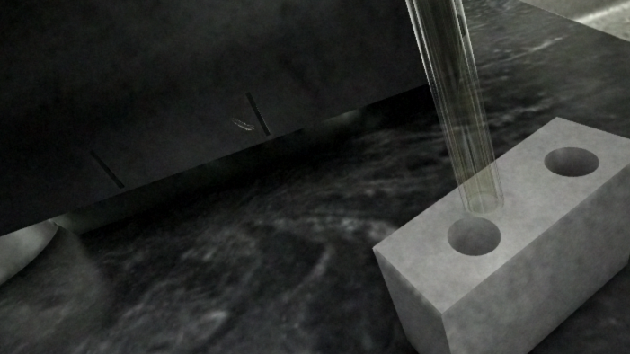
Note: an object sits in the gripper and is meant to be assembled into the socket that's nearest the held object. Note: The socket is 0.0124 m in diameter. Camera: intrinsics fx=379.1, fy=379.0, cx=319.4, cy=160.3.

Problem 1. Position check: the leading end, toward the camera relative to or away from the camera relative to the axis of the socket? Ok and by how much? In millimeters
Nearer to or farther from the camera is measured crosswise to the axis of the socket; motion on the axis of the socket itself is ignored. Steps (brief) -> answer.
Leading end at (483, 203), socket at (473, 235)
Gap along the axis ≈ 3.5 mm
Pushed straight in, it lands at (484, 213)
Its miss has a component of 21.4 px away from the camera
Scale that way ≈ 3.02 px/mm
Offset = 21.4 / 3.02 = 7.1 mm
Final answer: 7.1 mm away

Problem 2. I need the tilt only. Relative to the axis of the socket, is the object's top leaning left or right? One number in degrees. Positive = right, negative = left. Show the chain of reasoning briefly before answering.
Leading end at (483, 203)
50 mm back along its center line: (435, 8)
If it were straight, that would be at (461, 7)
The difference has a component of 26.2 px left
At about 5.81 px/mm, that's 26.2 / 5.81 = 4.5 mm
Its top leans asin(4.5 / 50) = 5° that way, so its leading end points right
Final answer: -5

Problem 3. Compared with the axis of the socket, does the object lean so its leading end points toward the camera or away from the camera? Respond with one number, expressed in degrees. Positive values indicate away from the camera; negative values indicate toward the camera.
-5

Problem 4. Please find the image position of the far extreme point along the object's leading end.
(481, 191)

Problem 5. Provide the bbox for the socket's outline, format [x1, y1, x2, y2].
[447, 216, 500, 255]

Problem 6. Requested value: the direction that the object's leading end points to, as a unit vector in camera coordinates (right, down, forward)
[0.38, 0.81, 0.45]

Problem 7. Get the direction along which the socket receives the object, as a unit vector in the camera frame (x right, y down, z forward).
[0.32, 0.77, 0.56]

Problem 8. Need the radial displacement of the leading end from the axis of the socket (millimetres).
7.8
